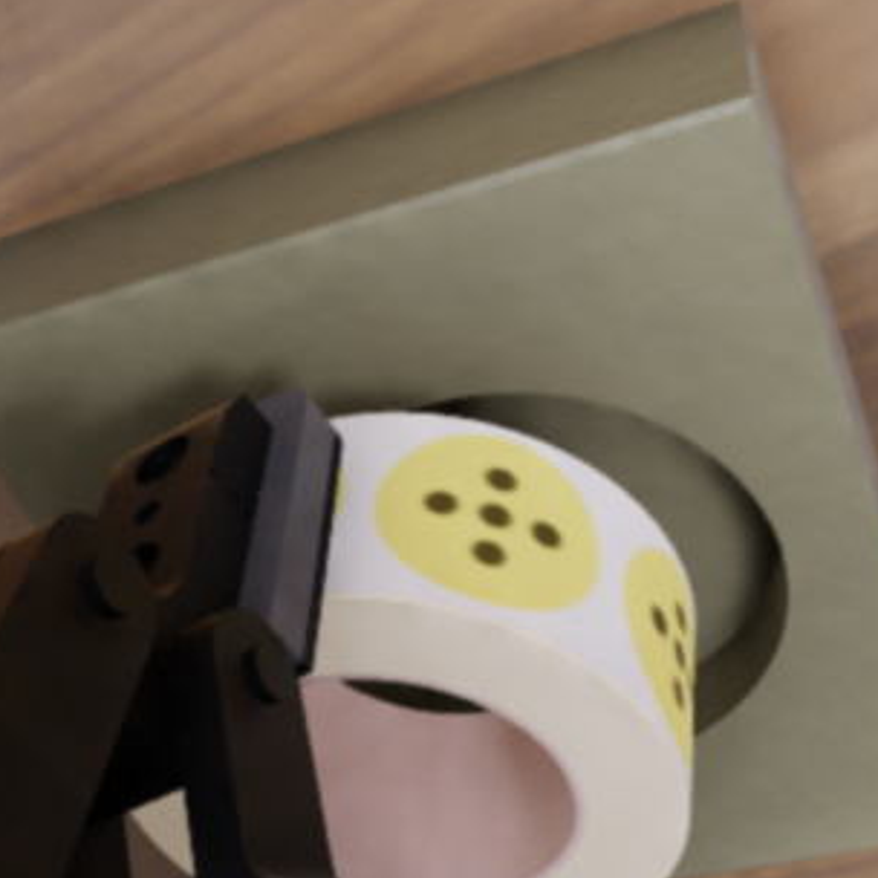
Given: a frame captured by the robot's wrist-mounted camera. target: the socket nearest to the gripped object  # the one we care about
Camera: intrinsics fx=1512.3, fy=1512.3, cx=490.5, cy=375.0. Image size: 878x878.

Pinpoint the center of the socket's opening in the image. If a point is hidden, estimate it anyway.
(530, 600)

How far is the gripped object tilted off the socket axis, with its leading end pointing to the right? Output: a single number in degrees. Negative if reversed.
1

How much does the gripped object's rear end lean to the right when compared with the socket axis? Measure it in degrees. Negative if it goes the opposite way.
-1

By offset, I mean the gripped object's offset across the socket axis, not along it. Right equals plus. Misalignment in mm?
-12 mm

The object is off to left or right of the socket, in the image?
Left

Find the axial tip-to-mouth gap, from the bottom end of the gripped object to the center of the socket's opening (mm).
13

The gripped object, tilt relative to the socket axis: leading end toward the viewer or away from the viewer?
Toward

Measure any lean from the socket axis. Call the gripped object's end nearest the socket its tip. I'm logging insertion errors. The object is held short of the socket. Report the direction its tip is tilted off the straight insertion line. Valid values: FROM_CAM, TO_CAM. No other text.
TO_CAM

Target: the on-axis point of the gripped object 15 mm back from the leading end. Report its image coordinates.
(413, 707)

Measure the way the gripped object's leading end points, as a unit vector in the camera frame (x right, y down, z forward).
[0.12, -0.62, 0.77]

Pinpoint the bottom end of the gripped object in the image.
(432, 609)

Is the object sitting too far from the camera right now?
No

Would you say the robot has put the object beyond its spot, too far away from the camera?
No

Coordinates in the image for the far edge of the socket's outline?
(503, 768)
